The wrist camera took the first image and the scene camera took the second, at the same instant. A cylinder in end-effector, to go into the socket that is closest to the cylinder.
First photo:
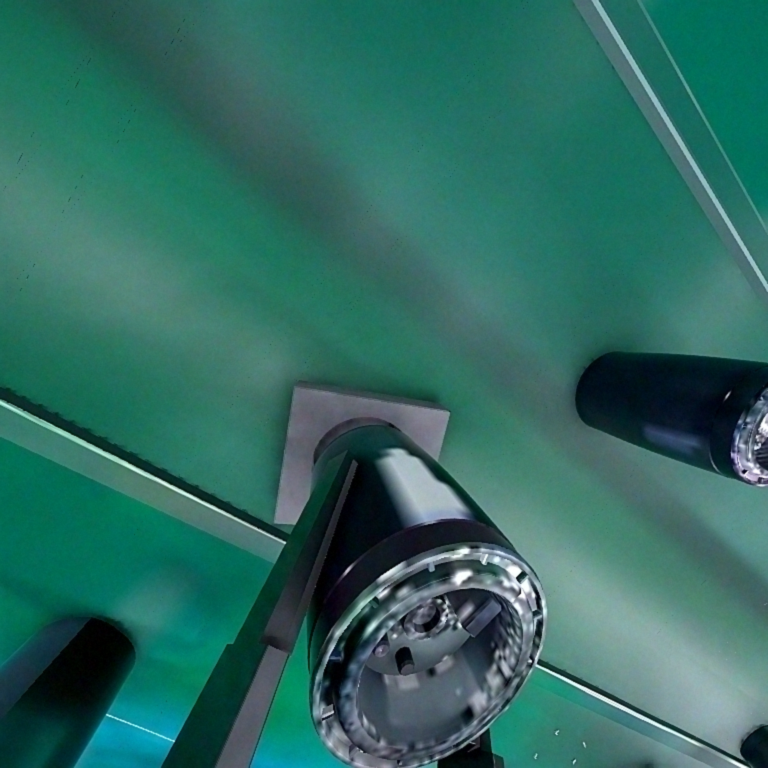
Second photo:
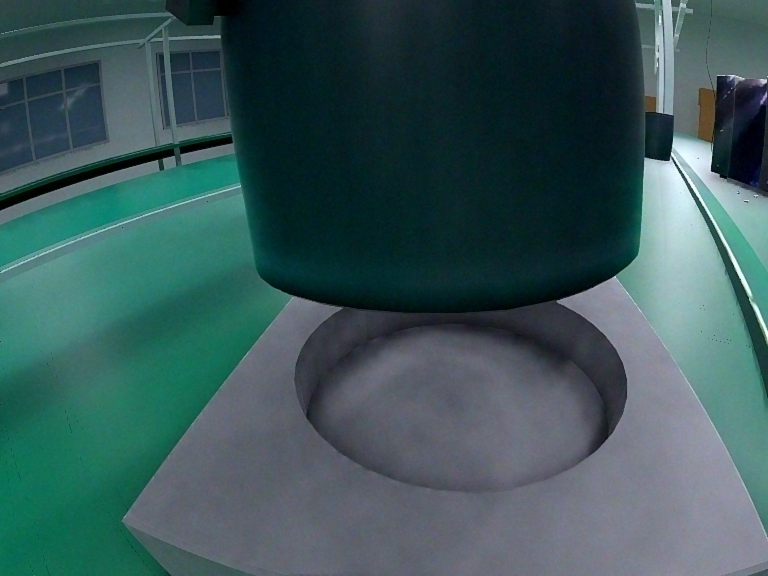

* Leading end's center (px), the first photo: (370, 480)

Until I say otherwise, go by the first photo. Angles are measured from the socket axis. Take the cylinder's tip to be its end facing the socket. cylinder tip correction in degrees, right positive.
5.8

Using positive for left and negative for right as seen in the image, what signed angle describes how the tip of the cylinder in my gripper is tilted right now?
5.8°
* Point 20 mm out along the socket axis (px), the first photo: (366, 482)
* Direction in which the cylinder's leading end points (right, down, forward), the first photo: [-0.25, -0.15, 0.95]
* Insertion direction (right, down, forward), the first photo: [-0.16, -0.20, 0.97]
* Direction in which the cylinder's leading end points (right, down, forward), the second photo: [0.09, 0.94, 0.34]
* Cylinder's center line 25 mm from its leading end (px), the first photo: (380, 505)
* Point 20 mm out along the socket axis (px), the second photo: (467, 263)
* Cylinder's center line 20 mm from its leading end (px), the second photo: (439, 130)
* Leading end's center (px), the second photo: (446, 238)
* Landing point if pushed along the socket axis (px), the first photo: (366, 460)
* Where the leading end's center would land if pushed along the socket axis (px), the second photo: (444, 348)
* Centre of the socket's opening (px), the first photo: (363, 465)

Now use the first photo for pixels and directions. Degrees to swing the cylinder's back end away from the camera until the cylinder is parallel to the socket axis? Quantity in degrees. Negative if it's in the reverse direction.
1.5
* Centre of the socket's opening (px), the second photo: (463, 352)

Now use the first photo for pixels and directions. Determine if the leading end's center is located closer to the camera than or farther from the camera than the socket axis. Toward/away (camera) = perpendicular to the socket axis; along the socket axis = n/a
Closer

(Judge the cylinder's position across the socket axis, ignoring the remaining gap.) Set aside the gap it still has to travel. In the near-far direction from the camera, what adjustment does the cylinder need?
Move it farther from the camera.
